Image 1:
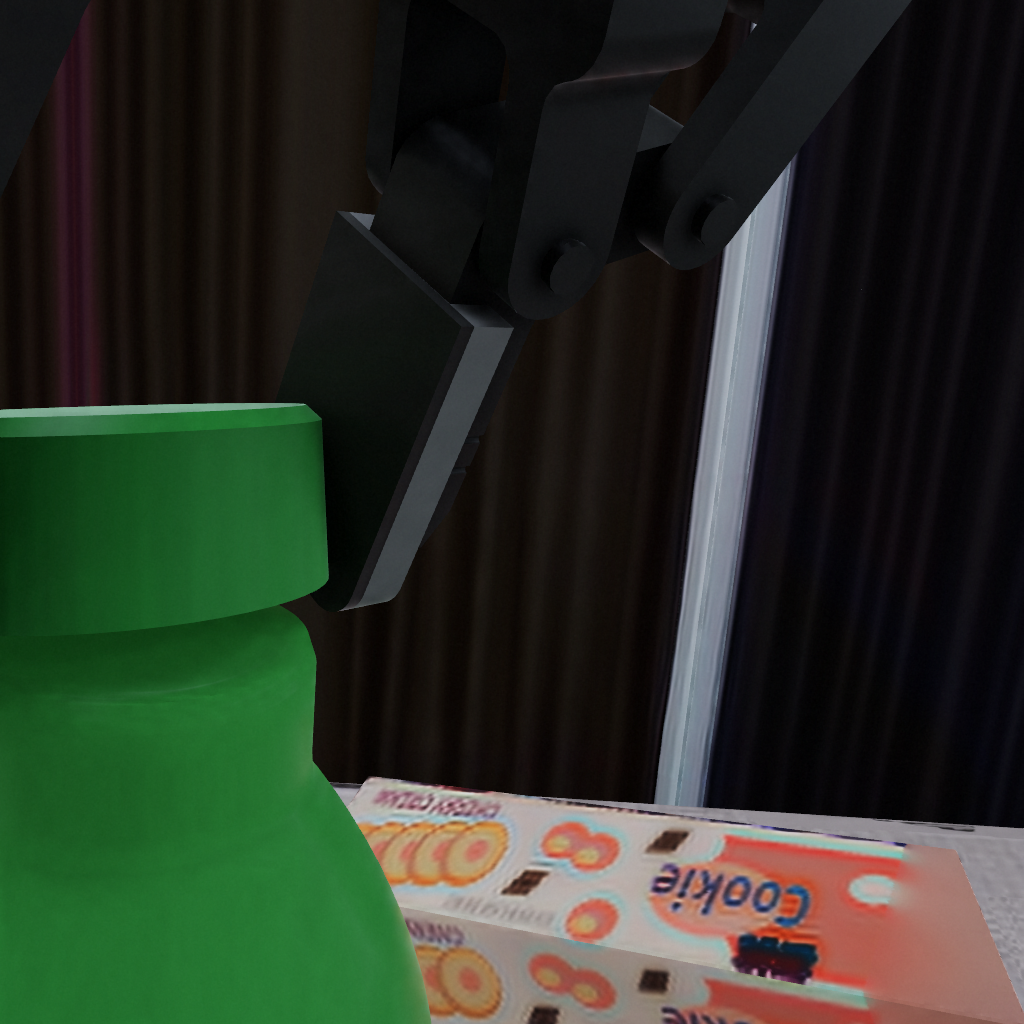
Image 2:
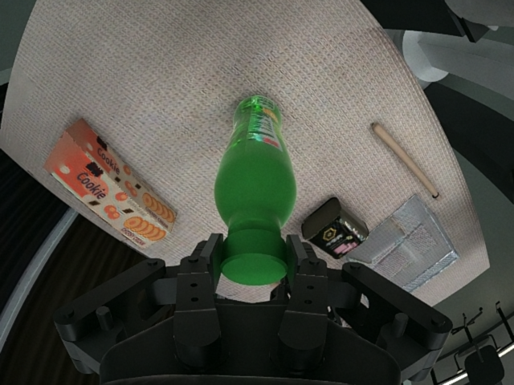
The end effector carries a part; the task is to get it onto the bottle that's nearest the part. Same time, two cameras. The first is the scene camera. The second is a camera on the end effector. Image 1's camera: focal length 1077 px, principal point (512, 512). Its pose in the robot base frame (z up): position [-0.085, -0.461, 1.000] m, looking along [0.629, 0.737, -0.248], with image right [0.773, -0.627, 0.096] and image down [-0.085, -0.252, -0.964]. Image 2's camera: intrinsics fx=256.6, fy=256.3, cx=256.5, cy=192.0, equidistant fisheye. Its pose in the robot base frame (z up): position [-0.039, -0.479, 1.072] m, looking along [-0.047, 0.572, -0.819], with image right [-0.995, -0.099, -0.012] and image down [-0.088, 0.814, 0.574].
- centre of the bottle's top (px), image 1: (141, 635)
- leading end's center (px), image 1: (123, 587)
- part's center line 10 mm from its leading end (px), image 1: (116, 486)
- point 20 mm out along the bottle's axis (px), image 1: (143, 434)
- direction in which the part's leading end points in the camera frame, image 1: [0.02, 0.99, 0.13]
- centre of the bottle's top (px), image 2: (254, 240)
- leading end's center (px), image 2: (254, 248)
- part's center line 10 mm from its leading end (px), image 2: (254, 262)
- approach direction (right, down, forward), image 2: [0.01, -0.57, 0.82]
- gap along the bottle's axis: 4.0 mm
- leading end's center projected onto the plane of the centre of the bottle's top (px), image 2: (254, 243)
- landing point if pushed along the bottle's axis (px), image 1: (123, 625)

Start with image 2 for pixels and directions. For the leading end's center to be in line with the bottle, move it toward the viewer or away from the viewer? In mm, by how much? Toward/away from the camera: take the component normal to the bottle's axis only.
3.2 mm toward

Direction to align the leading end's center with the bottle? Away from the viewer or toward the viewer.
toward

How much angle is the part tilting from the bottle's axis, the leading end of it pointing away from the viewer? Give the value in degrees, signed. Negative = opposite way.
-10

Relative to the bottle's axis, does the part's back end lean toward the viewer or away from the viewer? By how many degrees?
10 deg away

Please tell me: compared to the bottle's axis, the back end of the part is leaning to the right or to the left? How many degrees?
0 deg

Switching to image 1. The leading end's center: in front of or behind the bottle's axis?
behind

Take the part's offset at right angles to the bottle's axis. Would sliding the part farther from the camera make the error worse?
Yes
